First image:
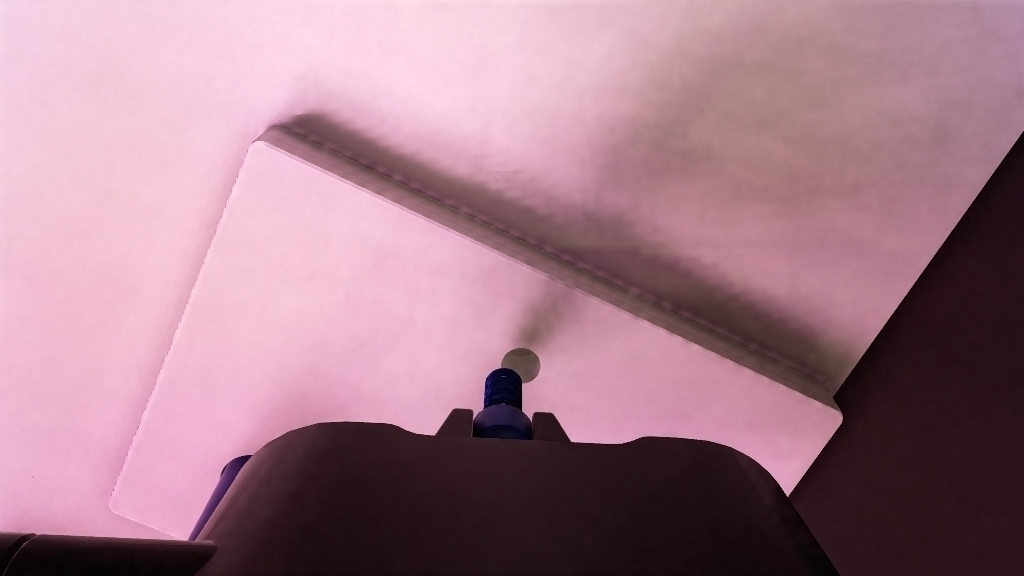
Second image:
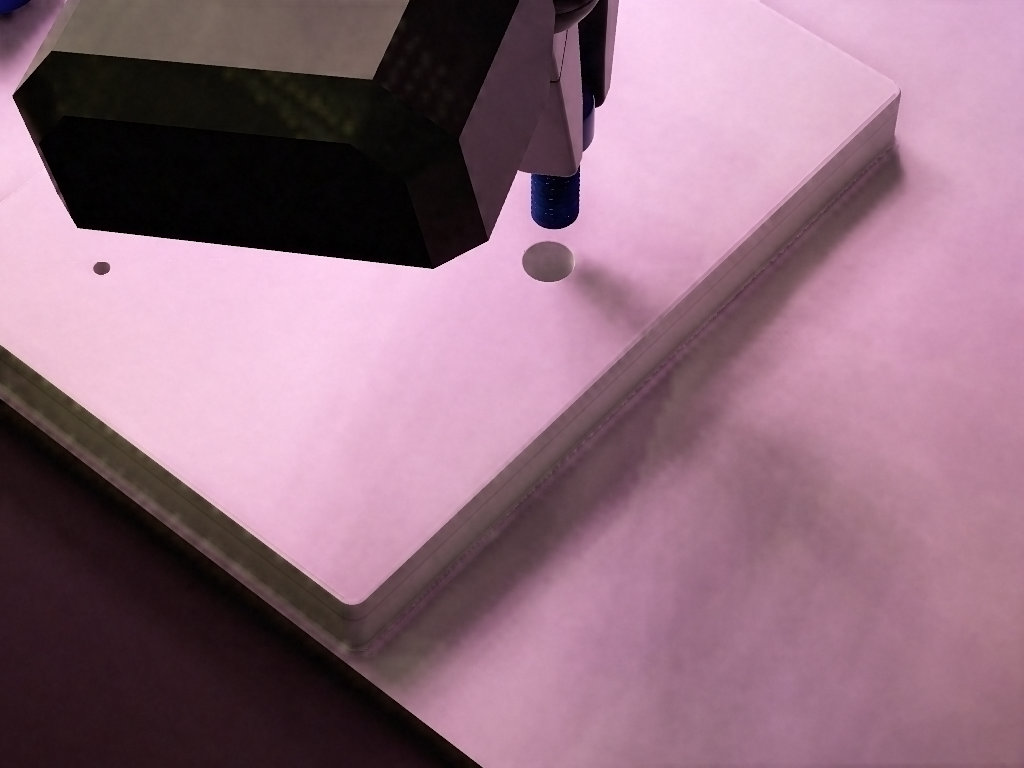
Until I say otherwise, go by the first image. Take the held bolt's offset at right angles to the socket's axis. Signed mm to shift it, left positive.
-3.9 mm
